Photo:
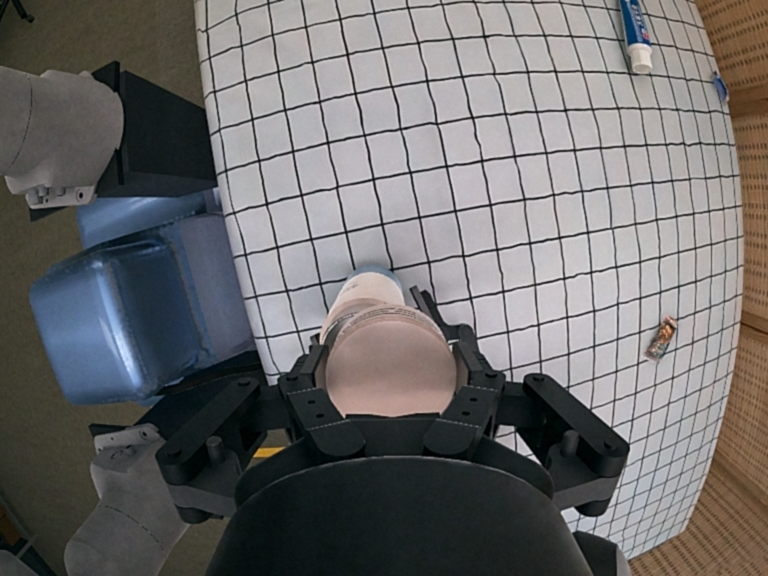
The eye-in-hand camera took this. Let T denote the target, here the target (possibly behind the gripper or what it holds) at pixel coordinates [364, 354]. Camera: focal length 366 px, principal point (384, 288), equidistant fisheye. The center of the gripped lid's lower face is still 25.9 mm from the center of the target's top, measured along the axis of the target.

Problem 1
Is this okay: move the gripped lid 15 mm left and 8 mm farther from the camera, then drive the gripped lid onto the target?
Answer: No. Tilt the gripped lid's back end 2.6 degrees farther from the camera, pivoting on its leading end. Then make that move, and guide it straight on.
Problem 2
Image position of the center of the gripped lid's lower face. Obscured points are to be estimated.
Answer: (390, 360)
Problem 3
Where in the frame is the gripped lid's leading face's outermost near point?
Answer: (393, 303)
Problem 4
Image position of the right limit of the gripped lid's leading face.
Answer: (448, 362)
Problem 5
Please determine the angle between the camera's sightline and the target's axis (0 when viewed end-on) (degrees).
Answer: 22.9
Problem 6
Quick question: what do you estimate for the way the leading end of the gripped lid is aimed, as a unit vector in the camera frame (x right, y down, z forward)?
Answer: [0.00, -0.17, 0.99]
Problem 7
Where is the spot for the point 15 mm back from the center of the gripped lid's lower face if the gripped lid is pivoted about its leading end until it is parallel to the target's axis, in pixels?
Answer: (391, 372)
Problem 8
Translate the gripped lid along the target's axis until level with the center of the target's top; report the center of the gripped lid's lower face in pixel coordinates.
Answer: (389, 343)
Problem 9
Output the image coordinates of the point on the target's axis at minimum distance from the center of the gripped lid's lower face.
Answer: (361, 372)
